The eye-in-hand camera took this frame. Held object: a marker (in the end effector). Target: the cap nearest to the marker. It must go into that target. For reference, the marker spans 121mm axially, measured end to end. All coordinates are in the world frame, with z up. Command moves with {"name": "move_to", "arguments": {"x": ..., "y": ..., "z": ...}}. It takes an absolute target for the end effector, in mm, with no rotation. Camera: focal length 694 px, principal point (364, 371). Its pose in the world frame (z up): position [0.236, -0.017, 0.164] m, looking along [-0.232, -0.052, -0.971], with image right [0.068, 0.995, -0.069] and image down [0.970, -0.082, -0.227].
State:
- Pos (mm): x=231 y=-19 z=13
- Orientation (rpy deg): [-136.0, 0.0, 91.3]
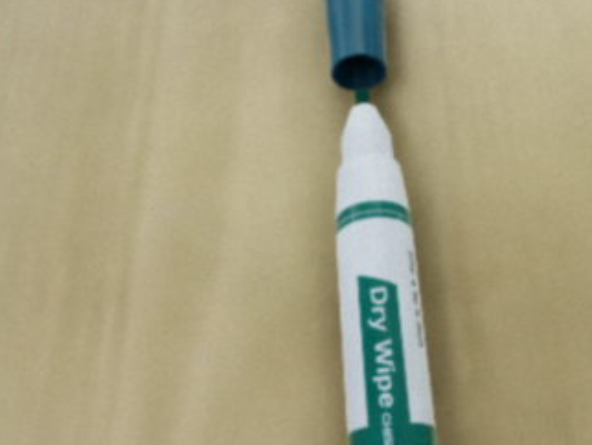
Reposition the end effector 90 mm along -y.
{"name": "move_to", "arguments": {"x": 231, "y": -109, "z": 13}}
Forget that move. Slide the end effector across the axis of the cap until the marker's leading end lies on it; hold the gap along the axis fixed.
{"name": "move_to", "arguments": {"x": 231, "y": -19, "z": 11}}
